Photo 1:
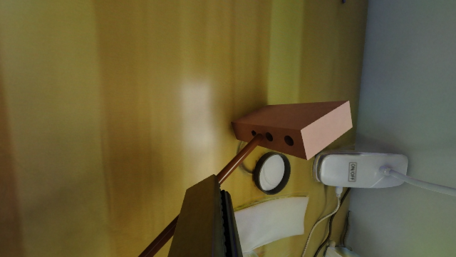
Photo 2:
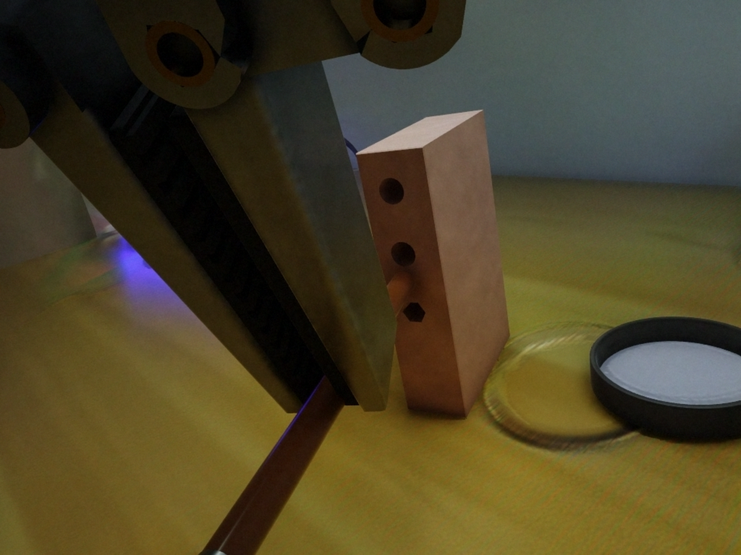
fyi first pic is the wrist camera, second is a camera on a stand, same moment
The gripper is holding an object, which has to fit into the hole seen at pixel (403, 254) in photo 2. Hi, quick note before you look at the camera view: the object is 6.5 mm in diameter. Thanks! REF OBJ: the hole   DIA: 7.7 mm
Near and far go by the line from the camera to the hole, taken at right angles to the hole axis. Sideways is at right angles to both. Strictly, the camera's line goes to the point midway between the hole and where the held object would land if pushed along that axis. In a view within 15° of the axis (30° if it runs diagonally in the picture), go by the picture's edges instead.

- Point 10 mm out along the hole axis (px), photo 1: (259, 142)
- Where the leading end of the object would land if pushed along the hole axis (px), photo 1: (262, 134)
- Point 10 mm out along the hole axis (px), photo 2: (388, 268)
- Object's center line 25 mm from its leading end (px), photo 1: (240, 156)
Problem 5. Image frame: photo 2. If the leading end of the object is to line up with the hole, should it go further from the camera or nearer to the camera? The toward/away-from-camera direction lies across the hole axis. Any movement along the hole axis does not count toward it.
Nearer
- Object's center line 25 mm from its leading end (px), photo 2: (384, 312)
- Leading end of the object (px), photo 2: (404, 281)
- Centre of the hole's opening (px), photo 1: (269, 136)
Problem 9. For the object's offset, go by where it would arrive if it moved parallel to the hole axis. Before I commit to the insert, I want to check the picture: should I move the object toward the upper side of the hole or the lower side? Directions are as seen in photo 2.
Move it toward the upper side in the picture.
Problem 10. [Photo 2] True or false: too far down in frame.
True
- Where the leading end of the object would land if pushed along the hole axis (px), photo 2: (406, 279)
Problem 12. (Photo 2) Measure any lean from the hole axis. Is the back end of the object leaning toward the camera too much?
Yes
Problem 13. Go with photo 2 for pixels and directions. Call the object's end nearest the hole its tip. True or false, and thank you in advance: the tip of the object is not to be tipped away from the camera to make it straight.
True
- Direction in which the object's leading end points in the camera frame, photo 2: [0.26, -0.31, 0.92]
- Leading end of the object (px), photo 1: (260, 135)
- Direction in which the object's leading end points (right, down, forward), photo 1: [0.68, -0.61, 0.41]
